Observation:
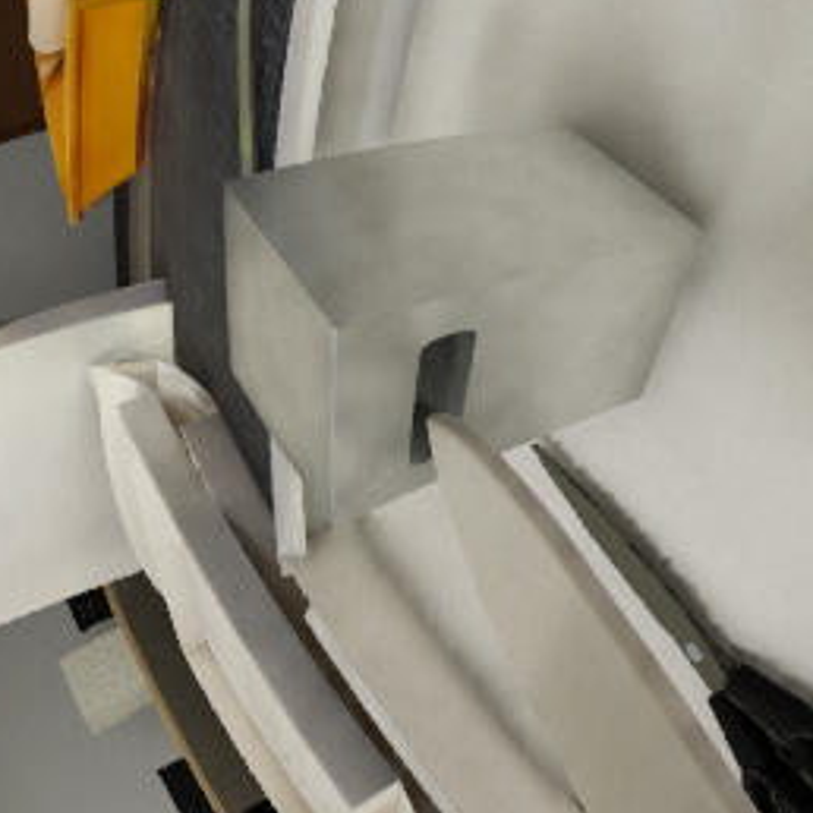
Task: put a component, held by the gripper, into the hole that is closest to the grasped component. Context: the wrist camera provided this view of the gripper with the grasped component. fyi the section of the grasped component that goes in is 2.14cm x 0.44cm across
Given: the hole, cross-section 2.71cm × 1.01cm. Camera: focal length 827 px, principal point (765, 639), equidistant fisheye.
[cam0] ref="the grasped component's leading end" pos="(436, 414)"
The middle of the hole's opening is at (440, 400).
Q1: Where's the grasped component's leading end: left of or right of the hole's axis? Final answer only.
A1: Left
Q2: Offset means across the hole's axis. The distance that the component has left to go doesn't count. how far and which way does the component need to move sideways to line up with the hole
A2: 2 mm right
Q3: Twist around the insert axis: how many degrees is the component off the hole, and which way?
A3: 15°, clockwise
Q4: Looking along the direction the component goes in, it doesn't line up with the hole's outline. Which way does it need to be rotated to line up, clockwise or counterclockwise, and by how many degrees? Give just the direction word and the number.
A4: counterclockwise 15
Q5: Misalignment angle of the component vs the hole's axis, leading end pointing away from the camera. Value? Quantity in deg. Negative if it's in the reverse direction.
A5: +2
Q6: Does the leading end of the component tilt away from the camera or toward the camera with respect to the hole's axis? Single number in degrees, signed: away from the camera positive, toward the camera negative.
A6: +2
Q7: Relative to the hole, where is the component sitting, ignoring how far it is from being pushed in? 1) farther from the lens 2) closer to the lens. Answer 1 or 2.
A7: 2
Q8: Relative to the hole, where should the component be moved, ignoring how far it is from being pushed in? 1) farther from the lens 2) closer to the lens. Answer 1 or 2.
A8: 1
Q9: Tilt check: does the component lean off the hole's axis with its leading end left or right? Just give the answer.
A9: Right
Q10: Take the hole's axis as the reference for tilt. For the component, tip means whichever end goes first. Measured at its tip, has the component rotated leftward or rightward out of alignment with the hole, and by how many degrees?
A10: Rightward, 10°
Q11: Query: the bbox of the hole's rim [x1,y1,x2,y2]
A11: [408, 330, 475, 465]
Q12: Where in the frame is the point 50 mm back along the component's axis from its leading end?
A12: (586, 685)
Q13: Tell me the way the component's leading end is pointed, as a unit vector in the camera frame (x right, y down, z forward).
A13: [-0.54, -0.81, 0.21]
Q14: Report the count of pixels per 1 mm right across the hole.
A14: 6.3
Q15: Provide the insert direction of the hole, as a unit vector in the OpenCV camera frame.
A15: [-0.68, -0.72, 0.16]
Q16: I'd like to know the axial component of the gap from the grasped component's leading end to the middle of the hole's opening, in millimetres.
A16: 3 mm
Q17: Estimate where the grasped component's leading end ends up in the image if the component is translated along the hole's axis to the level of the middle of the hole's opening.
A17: (426, 402)
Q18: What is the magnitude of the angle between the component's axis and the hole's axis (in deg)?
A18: 10°
